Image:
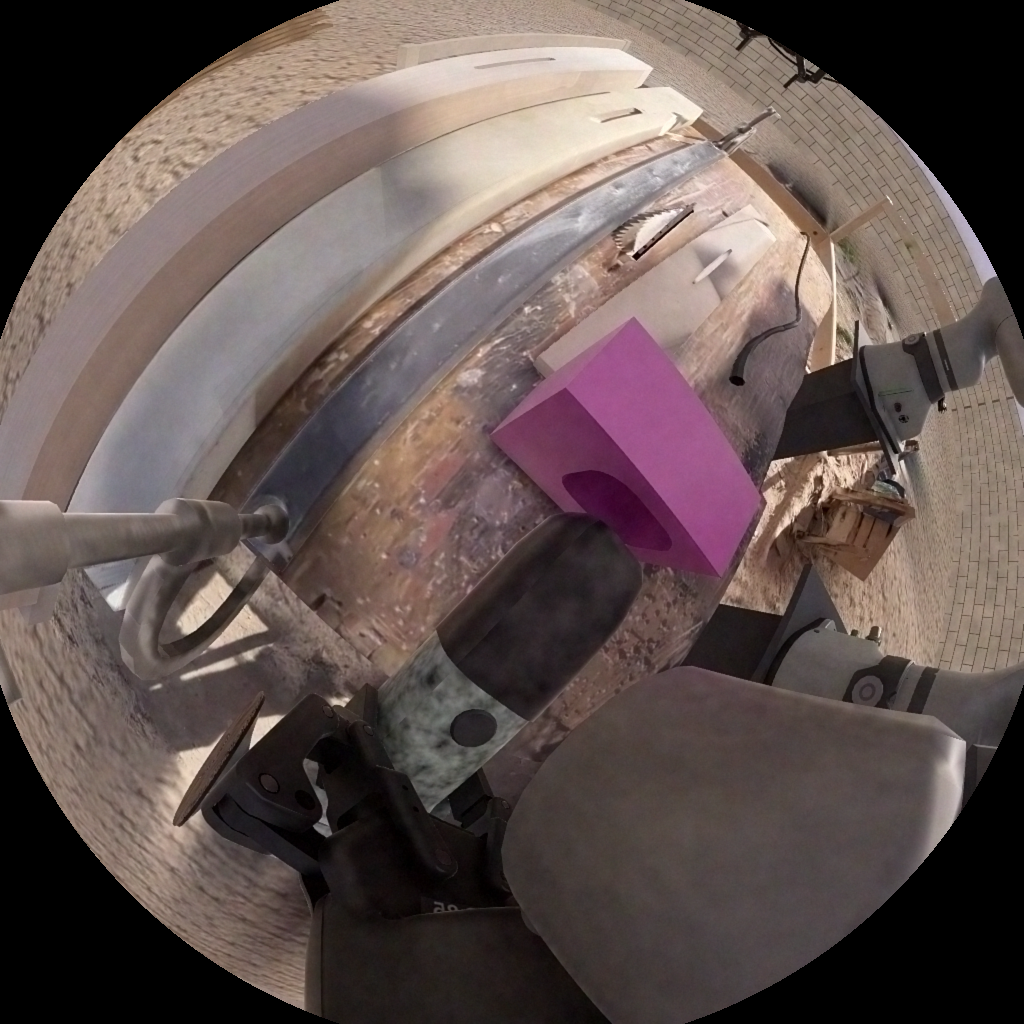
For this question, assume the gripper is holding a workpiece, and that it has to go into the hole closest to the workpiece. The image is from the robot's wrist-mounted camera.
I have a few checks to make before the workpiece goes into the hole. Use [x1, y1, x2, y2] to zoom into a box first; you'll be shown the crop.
[270, 360, 750, 840]
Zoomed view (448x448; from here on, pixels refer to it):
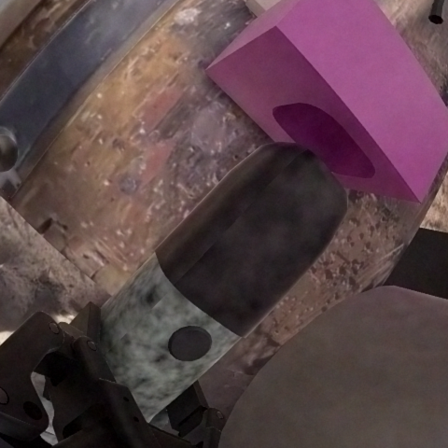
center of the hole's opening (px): (321, 142)
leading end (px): (310, 170)
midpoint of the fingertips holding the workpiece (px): (132, 345)
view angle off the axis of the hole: 68°
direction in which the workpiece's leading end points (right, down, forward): [0.68, -0.71, 0.20]
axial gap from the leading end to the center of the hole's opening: 20.1 mm
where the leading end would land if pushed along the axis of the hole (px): (331, 141)
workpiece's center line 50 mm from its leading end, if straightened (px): (252, 245)
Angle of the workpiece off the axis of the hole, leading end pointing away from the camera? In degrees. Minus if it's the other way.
0
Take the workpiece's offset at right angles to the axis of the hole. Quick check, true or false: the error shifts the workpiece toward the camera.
True
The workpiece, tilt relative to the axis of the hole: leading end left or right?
right
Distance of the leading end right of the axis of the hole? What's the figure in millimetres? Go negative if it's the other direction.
4.0
